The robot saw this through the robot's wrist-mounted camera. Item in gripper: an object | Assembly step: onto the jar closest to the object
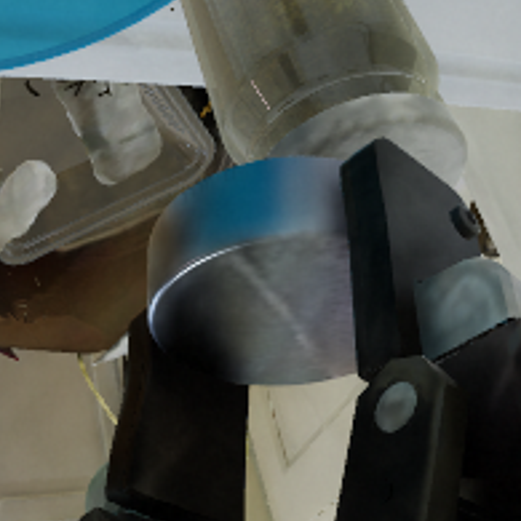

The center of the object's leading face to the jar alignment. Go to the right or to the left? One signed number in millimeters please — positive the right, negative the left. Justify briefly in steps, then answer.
Leading end at (287, 247), jar at (367, 192)
Gap along the axis ≈ 7.9 mm
Pushed straight on, it lands at (274, 208)
Its miss has a component of 93.3 px to the left
Scale that way ≈ 5.91 px/mm
Offset = 93.3 / 5.91 = 15.8 mm
So: 15.8
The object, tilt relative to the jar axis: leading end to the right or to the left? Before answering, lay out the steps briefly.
Leading end at (287, 247)
10 mm back along its center line: (293, 300)
If it were straight, that would be at (305, 301)
The difference has a component of 10.5 px to the left
At about 6.46 px/mm, that's 10.5 / 6.46 = 1.6 mm
Its back end leans asin(1.6 / 10) = 9° that way, so its leading end points to the right
So: Right
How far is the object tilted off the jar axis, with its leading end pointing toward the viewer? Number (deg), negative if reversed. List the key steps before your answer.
If it were straight, the object would be seen about 61° from end-on
It's seen about 54° from end-on
Its back end leans 61 - 54 = 7° toward the viewer, so its leading end points away from the viewer
So: -7
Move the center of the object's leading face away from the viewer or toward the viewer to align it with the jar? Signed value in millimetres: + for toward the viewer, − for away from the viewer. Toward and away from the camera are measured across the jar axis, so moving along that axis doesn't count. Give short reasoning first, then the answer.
Leading end at (287, 247), jar at (367, 192)
Gap along the axis ≈ 7.9 mm
Pushed straight on, it lands at (274, 208)
Its miss has a component of 18.1 px toward the viewer
Scale that way ≈ 3.1 px/mm
Offset = 18.1 / 3.1 = 5.8 mm
So: -5.8
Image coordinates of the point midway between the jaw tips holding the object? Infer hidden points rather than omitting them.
(289, 250)
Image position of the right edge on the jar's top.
(471, 153)
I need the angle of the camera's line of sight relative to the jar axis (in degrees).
59
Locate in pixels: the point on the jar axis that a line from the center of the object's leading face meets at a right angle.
(383, 230)
